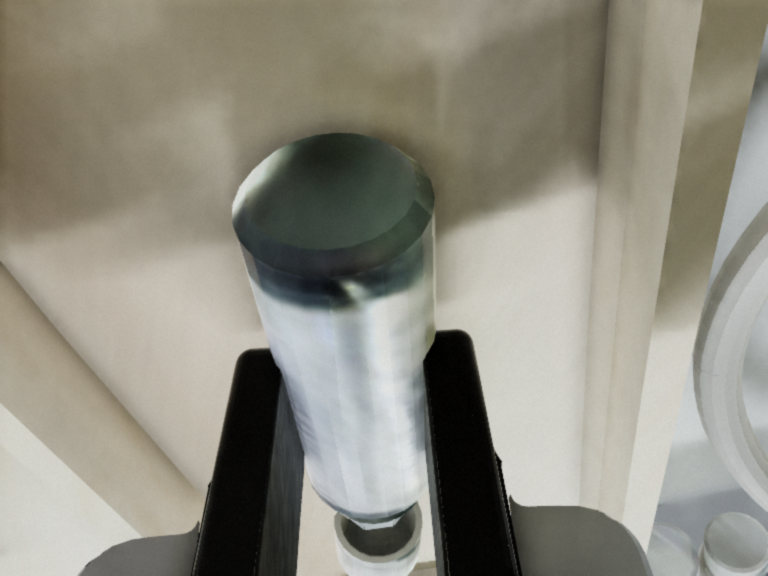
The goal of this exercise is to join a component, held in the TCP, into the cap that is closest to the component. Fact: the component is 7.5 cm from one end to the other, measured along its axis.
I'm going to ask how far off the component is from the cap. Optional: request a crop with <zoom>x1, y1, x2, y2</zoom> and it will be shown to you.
<zoom>260, 286, 550, 576</zoom>
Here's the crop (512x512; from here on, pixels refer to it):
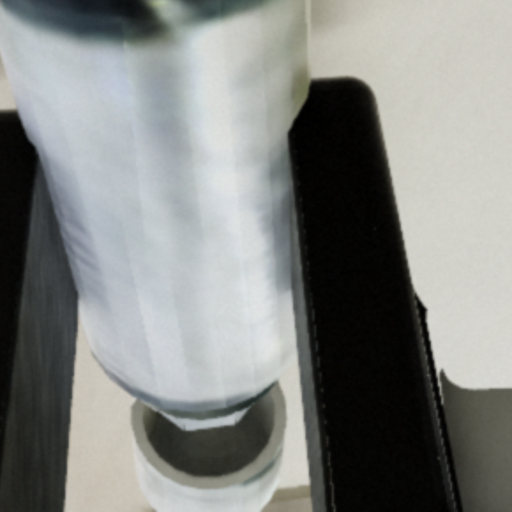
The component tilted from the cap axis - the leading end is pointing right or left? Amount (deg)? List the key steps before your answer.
Leading end at (203, 368)
50 mm back along its center line: (156, 74)
If it were straight, that would be at (204, 60)
The difference has a component of 47.3 px left
At about 13.46 px/mm, that's 47.3 / 13.46 = 3.5 mm
Its back end leans asin(3.5 / 50) = 4° that way, so its leading end points right
So: 4° right
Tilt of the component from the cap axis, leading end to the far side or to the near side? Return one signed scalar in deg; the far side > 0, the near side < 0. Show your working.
If it were straight, the component would be seen about 26° from end-on
It's seen about 25° from end-on
Its back end leans 26 - 25 = 1° to the near side, so its leading end points to the far side
So: 1
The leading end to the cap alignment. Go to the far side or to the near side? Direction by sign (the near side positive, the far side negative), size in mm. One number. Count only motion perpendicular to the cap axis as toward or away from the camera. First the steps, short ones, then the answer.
Leading end at (203, 368), cap at (208, 412)
Gap along the axis ≈ 15.2 mm
Pushed straight in, it lands at (203, 431)
Its miss has a component of 19.3 px to the near side
Scale that way ≈ 8.55 px/mm
Offset = 19.3 / 8.55 = 2.3 mm
So: -2.3
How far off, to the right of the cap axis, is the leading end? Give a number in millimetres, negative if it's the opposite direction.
-0.5
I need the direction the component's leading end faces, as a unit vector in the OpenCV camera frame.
[0.06, 0.65, 0.76]
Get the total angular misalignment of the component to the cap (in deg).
4
